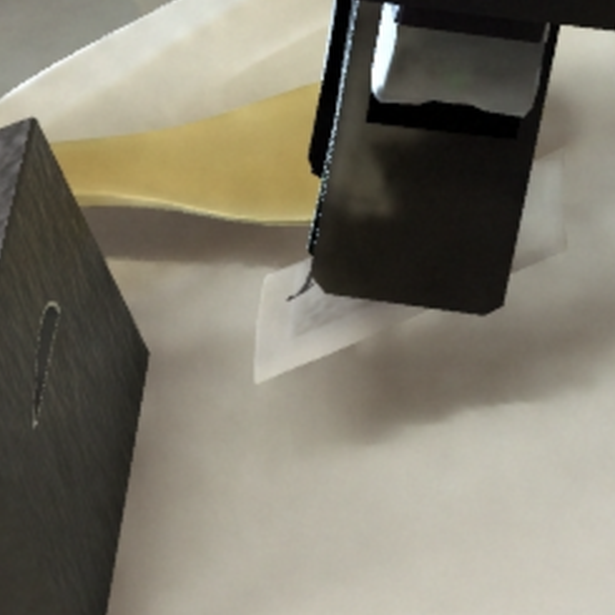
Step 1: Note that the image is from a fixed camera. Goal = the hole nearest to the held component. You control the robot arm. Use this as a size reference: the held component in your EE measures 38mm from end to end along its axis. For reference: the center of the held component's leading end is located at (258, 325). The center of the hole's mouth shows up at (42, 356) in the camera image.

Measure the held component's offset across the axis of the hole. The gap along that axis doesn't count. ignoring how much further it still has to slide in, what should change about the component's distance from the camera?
make it closer
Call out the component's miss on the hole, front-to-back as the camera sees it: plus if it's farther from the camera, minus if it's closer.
+4 mm
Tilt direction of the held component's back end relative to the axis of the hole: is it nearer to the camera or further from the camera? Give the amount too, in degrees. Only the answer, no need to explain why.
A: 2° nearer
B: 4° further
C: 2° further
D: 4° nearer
A
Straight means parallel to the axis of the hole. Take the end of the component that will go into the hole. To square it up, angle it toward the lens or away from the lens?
Toward the lens
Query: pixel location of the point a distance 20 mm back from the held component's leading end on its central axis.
(419, 255)
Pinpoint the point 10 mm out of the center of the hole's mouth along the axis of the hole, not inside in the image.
(123, 326)
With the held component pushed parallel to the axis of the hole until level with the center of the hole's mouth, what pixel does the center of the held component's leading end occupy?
(65, 394)
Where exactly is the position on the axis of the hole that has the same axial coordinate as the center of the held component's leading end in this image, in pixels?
(236, 285)
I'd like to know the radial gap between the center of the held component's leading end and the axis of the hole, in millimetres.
6
